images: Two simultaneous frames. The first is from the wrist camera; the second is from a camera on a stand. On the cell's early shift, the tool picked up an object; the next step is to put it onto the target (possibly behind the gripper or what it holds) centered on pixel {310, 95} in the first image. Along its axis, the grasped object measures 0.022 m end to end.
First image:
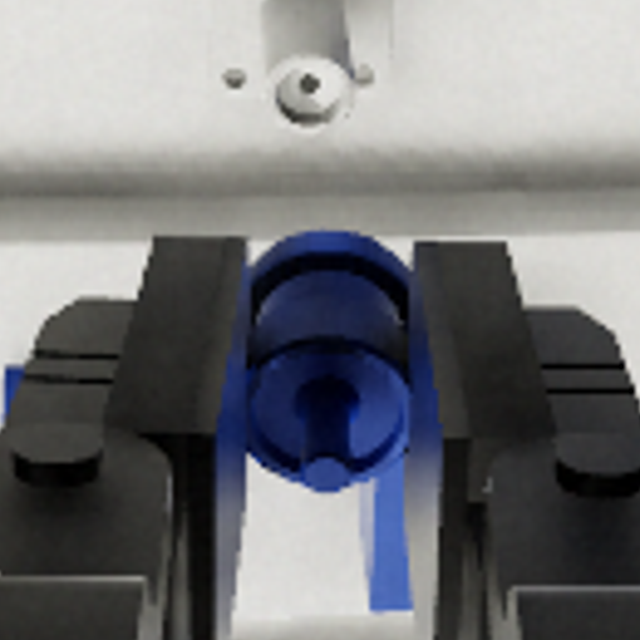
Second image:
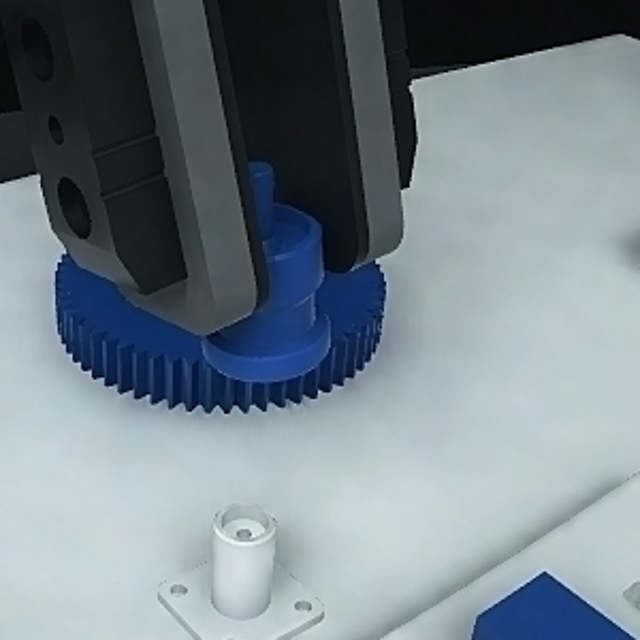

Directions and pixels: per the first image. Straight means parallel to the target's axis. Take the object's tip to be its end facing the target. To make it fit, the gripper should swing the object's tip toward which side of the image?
Left
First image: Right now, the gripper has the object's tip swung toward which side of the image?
Right
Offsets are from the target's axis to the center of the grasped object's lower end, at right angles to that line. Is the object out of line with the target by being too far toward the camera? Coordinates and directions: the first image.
No
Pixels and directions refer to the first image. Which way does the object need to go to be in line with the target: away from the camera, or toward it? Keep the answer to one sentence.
It needs to go toward the camera.
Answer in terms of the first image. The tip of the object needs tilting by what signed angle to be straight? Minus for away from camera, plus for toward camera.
+4°
